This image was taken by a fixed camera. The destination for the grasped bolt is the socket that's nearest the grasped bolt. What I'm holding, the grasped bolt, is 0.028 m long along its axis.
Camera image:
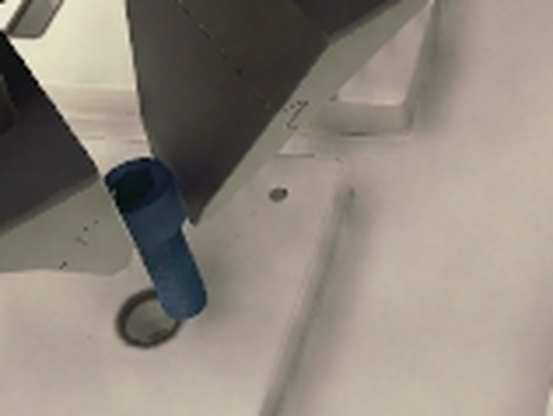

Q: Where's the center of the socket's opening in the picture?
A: [150, 317]
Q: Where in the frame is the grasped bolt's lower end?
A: [185, 302]
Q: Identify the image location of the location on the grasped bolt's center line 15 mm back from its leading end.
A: [159, 241]
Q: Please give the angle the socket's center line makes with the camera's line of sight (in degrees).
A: 40
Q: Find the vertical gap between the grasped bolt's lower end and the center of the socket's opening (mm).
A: 1
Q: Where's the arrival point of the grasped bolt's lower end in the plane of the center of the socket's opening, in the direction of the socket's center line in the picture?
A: [187, 306]
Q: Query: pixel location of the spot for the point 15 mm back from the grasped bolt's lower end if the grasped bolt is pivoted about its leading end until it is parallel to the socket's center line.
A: [164, 245]
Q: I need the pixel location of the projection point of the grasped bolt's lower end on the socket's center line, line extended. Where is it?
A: [148, 313]
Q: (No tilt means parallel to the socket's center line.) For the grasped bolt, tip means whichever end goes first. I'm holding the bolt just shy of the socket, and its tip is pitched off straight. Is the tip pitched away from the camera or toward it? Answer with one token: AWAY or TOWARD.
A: TOWARD
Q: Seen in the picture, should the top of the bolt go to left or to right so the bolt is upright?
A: right
